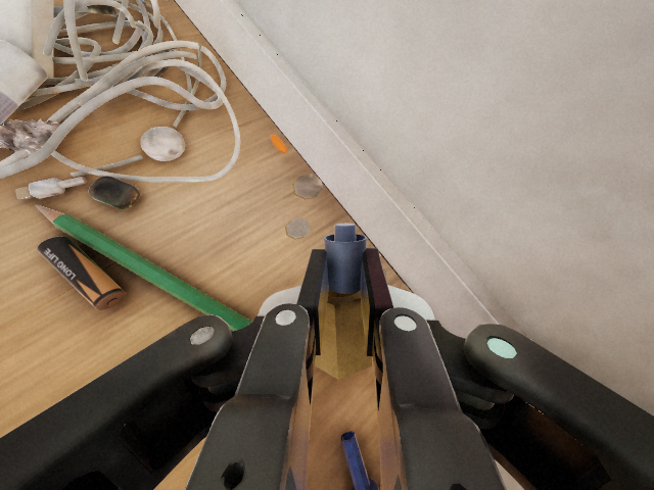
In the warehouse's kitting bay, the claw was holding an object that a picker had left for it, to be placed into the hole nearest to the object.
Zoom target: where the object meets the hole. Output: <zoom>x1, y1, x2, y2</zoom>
<zoom>270, 190, 440, 360</zoom>
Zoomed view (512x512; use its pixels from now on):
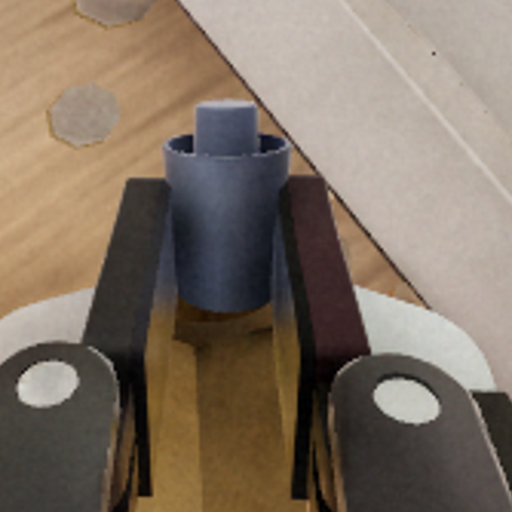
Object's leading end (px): x=226, y=290
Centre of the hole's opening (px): x=205, y=289
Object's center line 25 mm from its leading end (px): x=225, y=126
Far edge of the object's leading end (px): x=225, y=271
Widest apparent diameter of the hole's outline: 135 px
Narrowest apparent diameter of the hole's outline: 60 px
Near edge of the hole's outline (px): x=205, y=322
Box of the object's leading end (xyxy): [177, 271, 277, 313]
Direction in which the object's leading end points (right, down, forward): [0.03, 0.97, 0.24]
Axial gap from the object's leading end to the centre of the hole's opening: 7.2 mm
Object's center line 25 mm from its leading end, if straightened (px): x=221, y=127
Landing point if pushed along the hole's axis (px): x=228, y=333
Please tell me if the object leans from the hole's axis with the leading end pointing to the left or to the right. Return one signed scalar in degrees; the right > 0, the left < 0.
-2
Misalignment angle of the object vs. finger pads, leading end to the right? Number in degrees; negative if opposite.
1
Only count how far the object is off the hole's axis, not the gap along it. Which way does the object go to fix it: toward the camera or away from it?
Away from the camera, 15.3 mm.
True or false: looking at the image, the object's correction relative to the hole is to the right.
False
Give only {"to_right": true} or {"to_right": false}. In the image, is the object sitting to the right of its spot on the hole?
{"to_right": true}
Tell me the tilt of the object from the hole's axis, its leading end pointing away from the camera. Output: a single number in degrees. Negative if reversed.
-1
